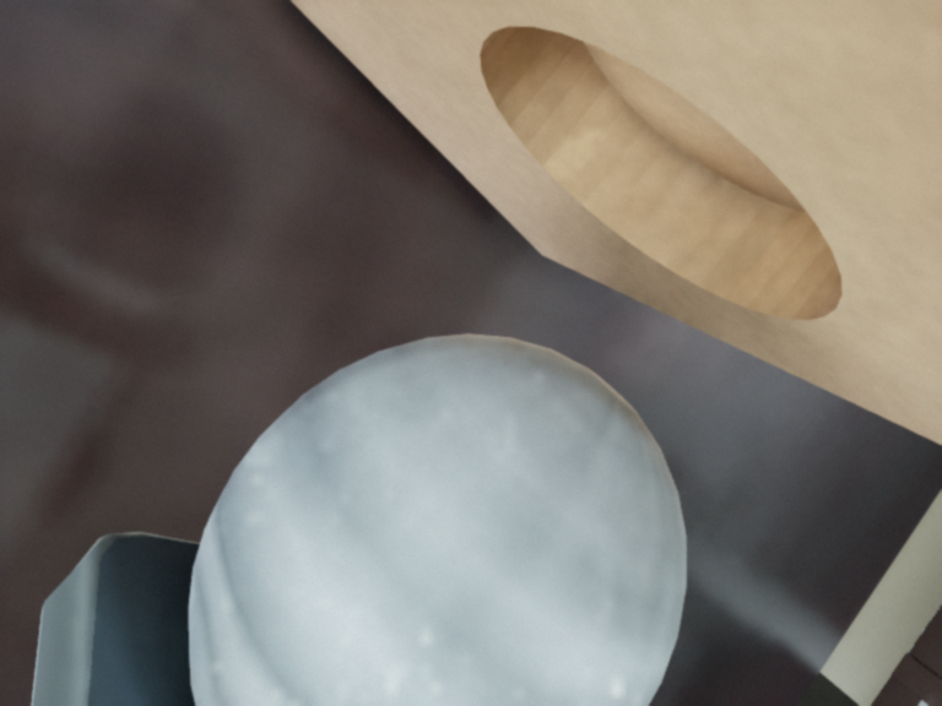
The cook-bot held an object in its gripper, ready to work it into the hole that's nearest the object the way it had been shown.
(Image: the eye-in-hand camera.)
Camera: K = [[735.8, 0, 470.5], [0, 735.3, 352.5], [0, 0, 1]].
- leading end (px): (611, 391)
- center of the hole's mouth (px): (645, 188)
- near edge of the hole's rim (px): (689, 100)
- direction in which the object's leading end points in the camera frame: [0.65, -0.74, -0.18]
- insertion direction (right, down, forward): [0.62, -0.78, 0.00]

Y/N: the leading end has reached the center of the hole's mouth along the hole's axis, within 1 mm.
no
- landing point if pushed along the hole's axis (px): (731, 240)

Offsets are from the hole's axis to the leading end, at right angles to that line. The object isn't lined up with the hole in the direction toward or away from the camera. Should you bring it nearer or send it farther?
Farther

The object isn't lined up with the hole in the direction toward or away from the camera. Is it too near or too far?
Too near

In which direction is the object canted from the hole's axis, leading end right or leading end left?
right

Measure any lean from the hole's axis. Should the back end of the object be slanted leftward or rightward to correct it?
It should be slanted rightward.

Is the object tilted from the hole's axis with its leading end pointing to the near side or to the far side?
near side

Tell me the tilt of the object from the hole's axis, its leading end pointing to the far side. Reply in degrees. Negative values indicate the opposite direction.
-10
